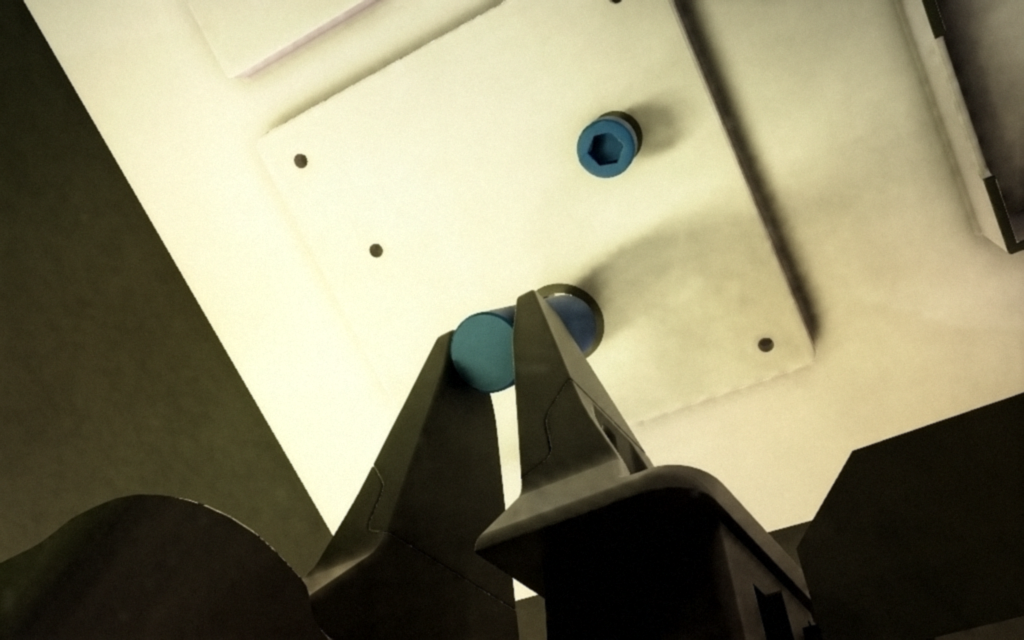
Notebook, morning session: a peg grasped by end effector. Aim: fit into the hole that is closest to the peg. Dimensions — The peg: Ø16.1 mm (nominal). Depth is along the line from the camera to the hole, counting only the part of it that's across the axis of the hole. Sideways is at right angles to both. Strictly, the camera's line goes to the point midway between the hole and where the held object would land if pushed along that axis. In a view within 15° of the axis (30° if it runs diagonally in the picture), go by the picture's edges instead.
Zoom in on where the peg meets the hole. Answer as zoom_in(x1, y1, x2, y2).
zoom_in(410, 240, 710, 540)
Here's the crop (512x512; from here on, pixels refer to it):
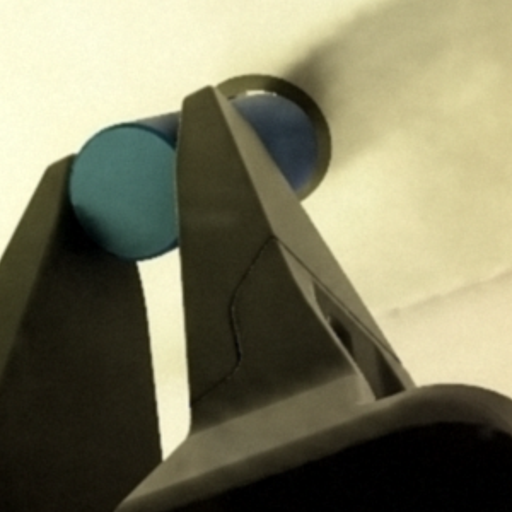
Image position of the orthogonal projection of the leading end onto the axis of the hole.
(251, 158)
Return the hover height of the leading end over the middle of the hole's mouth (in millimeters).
6.2 mm
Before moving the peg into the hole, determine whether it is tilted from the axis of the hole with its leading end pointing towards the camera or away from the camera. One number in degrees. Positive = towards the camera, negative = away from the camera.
-7
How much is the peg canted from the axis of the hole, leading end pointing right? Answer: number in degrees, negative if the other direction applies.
14
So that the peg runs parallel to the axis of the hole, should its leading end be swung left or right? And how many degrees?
Left, 14 deg
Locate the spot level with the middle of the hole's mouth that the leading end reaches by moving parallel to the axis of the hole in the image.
(273, 134)
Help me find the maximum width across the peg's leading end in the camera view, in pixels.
109 px
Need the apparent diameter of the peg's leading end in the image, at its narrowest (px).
102 px
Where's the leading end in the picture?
(266, 147)
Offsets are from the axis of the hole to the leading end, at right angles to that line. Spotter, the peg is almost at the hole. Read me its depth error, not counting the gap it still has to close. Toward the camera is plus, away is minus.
+2.5 mm
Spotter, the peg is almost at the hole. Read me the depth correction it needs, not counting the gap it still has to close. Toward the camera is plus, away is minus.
-2.5 mm
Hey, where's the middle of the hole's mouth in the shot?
(258, 144)
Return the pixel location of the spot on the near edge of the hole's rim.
(281, 96)
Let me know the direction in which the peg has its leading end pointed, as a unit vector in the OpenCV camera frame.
[0.38, -0.10, 0.92]
